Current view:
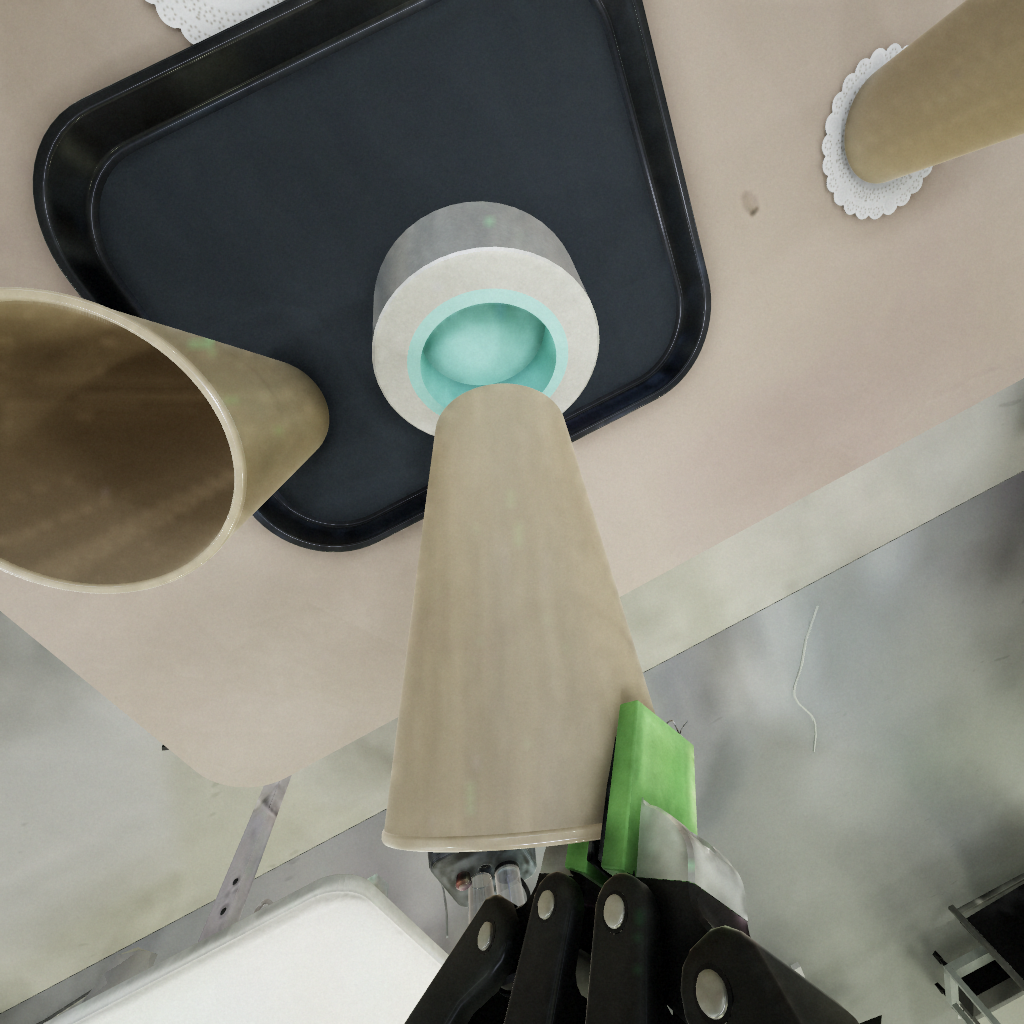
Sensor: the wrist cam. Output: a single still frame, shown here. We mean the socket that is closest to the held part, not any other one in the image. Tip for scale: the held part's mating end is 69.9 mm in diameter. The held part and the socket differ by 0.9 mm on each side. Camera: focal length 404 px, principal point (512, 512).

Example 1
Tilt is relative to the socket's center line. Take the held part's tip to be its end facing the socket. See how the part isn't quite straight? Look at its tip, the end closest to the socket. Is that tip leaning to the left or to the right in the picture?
Right
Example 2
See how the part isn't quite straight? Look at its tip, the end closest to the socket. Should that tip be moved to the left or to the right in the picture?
Left
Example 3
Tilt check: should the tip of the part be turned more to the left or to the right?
left
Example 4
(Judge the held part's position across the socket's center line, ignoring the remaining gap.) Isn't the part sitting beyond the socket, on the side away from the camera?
Yes
